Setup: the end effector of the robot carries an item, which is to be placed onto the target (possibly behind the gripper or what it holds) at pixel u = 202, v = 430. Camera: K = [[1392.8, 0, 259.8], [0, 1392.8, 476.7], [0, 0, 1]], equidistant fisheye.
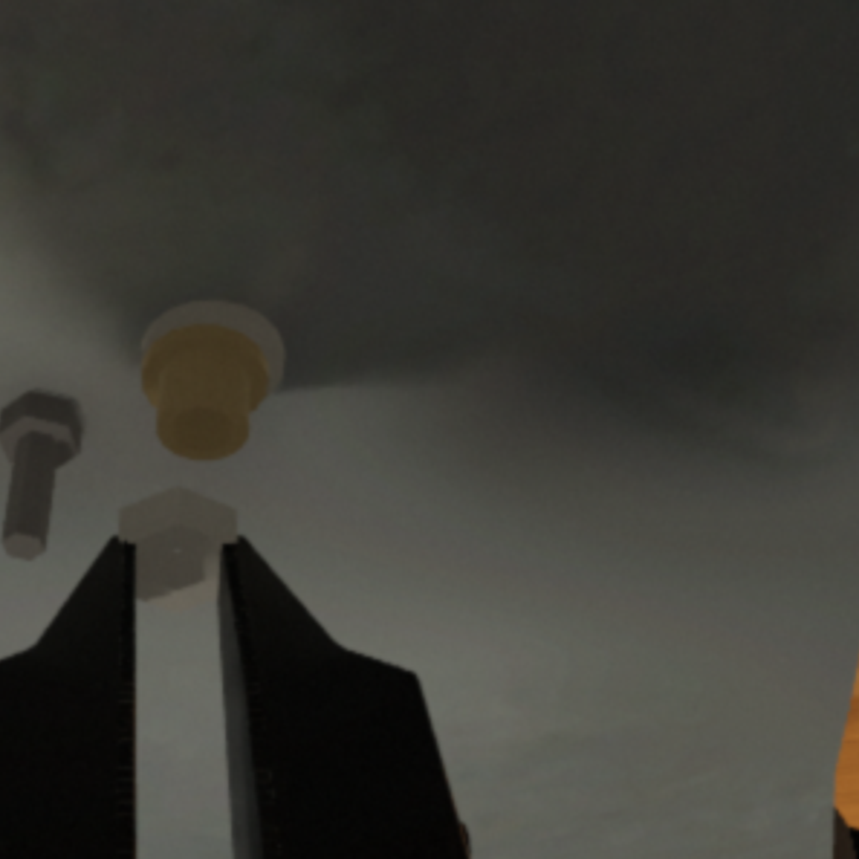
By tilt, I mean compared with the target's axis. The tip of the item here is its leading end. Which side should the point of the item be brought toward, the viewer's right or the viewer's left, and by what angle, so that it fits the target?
The viewer's right, 3°

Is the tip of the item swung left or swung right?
It's swung left.

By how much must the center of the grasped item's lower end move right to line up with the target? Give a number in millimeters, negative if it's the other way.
2

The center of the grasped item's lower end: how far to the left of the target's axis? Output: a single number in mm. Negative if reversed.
2

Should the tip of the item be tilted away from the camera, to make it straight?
No

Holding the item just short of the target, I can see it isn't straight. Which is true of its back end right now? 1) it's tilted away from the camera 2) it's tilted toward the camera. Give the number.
2

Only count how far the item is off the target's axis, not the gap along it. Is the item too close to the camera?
Yes.

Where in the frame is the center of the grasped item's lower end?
(176, 531)

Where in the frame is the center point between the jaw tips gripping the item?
(176, 545)

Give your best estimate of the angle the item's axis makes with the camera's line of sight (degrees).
47 deg

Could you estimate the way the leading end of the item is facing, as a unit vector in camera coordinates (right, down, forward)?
[-0.06, -0.71, 0.70]

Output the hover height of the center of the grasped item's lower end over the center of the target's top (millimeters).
15 mm

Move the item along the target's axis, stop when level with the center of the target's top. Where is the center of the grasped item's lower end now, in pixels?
(183, 418)

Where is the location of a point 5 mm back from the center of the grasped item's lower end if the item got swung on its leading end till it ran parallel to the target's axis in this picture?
(174, 572)
